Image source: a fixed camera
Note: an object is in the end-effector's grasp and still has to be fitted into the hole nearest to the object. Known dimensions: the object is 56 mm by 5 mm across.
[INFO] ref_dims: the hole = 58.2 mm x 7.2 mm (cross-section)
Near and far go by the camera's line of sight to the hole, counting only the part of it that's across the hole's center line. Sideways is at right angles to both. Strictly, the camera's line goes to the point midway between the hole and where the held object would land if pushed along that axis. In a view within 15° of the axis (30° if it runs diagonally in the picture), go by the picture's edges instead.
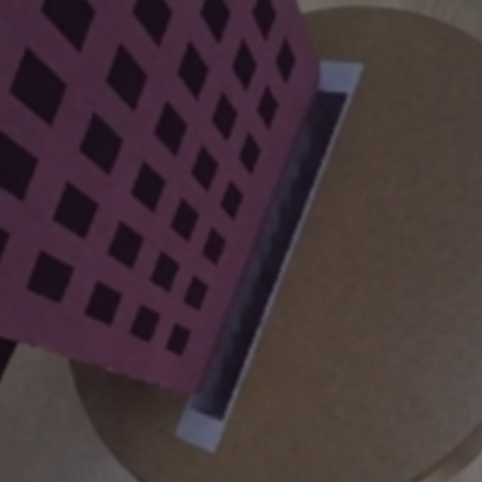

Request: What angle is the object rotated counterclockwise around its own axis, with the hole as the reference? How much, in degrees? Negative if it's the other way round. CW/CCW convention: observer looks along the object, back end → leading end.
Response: 0
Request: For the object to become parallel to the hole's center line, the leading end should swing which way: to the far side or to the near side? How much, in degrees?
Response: near side, 1°
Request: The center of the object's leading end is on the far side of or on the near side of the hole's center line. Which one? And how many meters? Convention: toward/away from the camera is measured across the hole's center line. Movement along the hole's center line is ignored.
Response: far side, 0.0027 m
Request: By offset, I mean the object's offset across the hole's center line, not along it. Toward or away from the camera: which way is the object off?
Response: Away from the camera
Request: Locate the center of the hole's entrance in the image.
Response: (267,253)
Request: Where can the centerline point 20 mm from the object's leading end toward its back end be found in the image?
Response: (180,155)
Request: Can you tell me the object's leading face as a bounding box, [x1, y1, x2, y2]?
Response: [182, 80, 323, 394]
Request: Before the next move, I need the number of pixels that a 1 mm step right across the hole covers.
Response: 6.1
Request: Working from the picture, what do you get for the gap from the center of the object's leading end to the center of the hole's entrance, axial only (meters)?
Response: 0.0024 m
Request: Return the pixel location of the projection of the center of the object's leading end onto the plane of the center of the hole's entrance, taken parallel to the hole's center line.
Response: (259,243)
